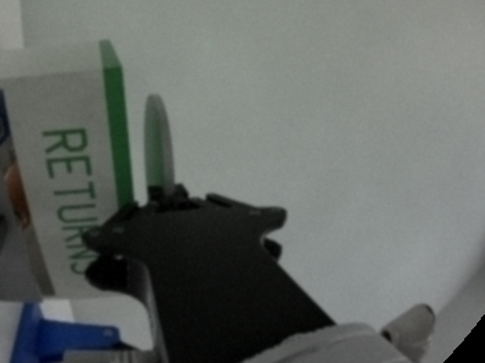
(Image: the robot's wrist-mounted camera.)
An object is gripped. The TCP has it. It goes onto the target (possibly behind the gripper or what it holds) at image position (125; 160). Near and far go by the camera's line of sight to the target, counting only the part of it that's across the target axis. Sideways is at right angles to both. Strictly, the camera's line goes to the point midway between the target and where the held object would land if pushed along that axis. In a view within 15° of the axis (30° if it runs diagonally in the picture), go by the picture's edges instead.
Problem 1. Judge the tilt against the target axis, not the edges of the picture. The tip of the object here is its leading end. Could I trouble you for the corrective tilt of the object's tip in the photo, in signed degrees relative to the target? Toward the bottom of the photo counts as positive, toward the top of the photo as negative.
+4°
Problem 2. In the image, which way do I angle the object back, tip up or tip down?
Tip down
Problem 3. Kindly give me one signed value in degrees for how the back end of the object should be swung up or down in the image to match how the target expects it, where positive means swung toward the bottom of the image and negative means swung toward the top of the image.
-4°
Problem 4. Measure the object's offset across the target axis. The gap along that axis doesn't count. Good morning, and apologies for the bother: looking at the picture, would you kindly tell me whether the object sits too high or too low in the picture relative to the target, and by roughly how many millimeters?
Too low, by 6.7 mm
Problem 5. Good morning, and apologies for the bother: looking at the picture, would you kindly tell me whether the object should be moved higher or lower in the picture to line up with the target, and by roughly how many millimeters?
Higher, by 6.7 mm
